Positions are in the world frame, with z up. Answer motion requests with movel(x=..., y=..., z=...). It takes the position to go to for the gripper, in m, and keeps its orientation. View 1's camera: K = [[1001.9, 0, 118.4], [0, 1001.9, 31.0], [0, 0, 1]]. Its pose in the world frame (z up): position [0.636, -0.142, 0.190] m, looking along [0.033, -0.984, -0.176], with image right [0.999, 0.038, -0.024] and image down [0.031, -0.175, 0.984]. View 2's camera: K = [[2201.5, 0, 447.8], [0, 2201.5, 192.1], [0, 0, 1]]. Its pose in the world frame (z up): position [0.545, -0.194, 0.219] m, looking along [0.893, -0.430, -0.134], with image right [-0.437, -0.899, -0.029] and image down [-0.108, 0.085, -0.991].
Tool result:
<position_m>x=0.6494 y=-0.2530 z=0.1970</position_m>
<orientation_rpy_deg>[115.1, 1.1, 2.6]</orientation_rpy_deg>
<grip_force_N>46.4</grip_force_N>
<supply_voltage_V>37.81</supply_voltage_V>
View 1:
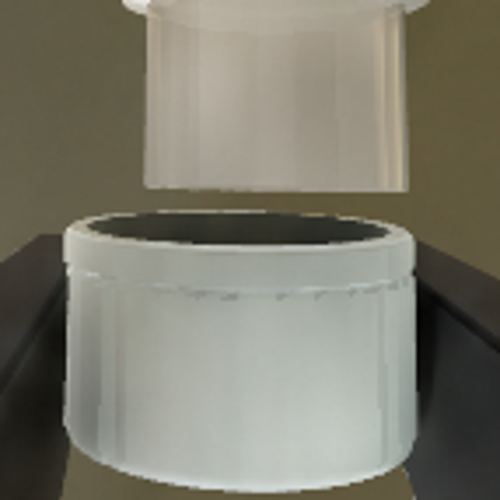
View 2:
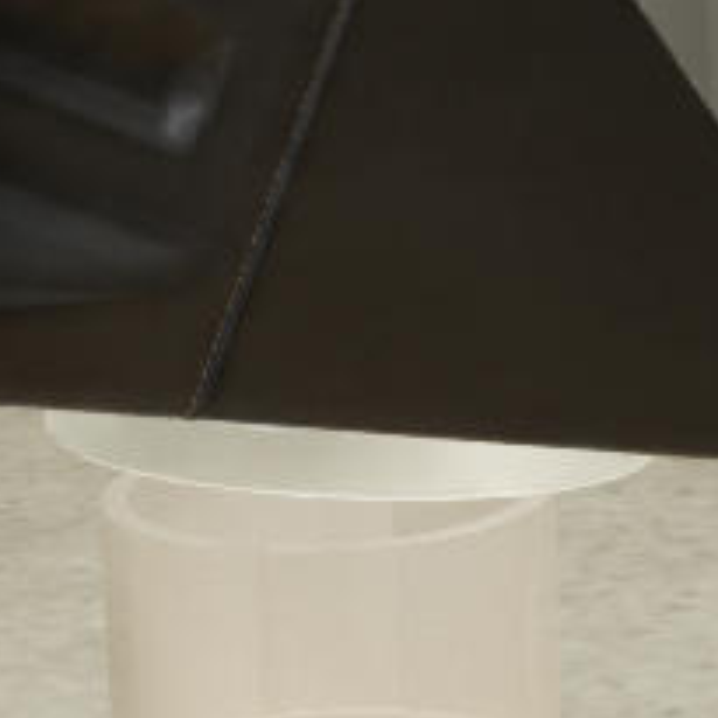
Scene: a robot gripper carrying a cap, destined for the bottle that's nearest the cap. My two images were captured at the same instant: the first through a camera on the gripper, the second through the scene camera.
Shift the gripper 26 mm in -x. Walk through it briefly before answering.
Now at x=0.6494 y=-0.2530 z=0.1970
Move by x=-0.0260 y=0.0000 z=0.0000
x: 0.6494 - 0.0260 = 0.6234
y: -0.2530 + 0.0000 = -0.2530
z: 0.1970 + 0.0000 = 0.1970
=> movel(x=0.6234, y=-0.2530, z=0.1970)

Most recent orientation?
[115.1, 1.1, 2.6]
